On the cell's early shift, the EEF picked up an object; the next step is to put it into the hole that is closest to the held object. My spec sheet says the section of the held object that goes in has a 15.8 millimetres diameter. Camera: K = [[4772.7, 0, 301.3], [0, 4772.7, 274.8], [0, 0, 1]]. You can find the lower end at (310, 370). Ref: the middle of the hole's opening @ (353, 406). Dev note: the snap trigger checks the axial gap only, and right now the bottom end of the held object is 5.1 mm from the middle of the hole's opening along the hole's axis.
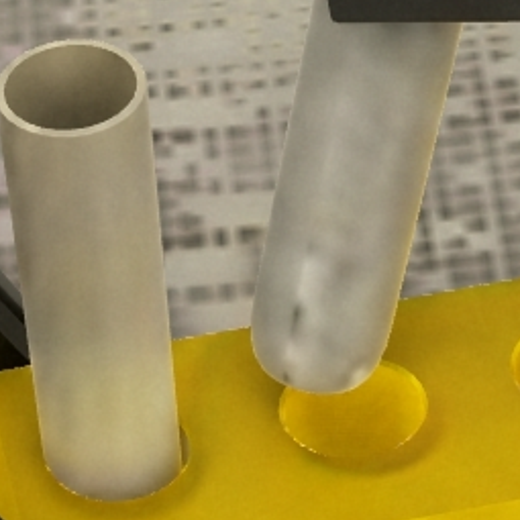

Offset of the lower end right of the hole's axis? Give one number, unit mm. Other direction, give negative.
-4.6
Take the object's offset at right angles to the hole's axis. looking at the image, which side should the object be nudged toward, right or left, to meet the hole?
right
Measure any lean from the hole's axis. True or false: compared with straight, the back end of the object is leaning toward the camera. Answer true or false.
false
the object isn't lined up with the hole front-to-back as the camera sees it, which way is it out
back, away from the camera
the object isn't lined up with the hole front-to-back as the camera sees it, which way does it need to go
forward, toward the camera
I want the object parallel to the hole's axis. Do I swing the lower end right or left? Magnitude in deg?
13° right
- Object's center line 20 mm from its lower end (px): (342, 219)
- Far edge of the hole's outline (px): (350, 359)
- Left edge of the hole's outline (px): (282, 410)
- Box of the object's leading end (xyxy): [253, 339, 367, 402]
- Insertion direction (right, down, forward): [0.05, 0.75, 0.66]
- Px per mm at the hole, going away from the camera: 6.0
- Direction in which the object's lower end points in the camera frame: [-0.18, 0.85, 0.50]
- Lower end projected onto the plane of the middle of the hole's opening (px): (312, 403)
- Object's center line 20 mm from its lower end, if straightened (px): (301, 237)
